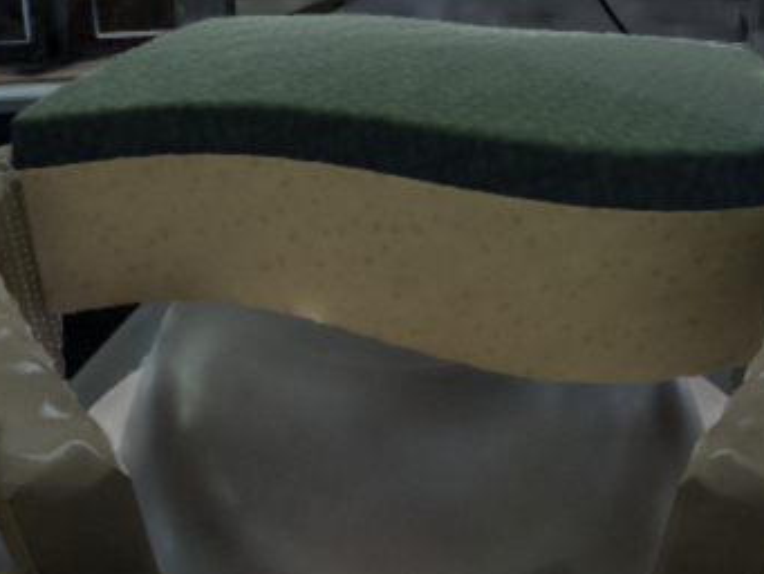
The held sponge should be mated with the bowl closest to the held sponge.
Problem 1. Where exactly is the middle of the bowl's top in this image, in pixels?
(409, 270)

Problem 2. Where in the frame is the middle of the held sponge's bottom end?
(410, 243)

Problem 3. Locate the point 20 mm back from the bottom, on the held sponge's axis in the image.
(409, 123)

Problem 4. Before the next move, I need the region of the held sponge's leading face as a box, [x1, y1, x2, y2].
[9, 154, 748, 413]

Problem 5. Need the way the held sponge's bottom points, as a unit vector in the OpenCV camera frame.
[-0.01, 0.90, 0.44]

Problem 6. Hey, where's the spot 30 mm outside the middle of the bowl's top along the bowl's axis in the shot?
(407, 98)

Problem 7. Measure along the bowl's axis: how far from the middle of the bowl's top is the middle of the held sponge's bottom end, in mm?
7 mm

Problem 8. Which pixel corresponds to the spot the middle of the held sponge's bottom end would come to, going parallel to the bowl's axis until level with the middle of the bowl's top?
(411, 284)

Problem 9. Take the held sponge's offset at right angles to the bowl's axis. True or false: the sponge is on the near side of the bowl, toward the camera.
True

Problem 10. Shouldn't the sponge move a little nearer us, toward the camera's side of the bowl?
No

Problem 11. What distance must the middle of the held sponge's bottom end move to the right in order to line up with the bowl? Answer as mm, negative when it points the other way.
0

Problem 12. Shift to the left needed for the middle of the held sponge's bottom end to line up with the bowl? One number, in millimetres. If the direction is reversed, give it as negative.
0

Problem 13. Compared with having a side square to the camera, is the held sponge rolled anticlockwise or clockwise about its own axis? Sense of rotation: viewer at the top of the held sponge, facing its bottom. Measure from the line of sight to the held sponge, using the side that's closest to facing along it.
Clockwise

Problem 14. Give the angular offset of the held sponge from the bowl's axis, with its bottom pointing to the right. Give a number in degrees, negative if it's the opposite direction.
0
